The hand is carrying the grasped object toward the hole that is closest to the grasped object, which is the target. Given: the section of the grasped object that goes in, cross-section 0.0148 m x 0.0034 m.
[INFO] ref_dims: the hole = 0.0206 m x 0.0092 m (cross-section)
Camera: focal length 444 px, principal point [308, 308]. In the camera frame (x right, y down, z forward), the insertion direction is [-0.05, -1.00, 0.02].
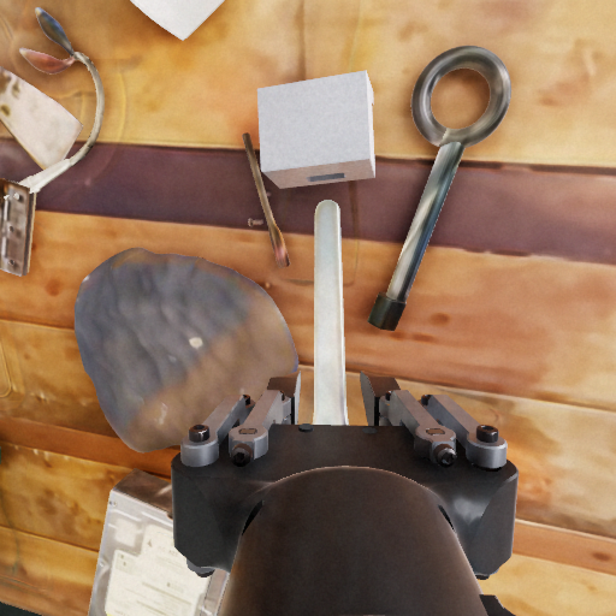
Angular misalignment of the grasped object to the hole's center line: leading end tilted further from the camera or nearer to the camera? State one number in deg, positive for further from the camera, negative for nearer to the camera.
0

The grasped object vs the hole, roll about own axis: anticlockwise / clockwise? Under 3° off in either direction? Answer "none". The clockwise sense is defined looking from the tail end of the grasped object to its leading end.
anticlockwise

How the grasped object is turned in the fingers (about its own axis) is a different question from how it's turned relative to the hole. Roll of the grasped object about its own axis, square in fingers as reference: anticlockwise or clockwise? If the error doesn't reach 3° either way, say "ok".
anticlockwise

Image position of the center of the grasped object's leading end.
[327, 200]

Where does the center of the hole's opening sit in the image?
[325, 177]

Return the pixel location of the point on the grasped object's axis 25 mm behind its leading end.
[328, 247]

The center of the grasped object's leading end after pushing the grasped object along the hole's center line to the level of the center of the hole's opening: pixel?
[326, 177]
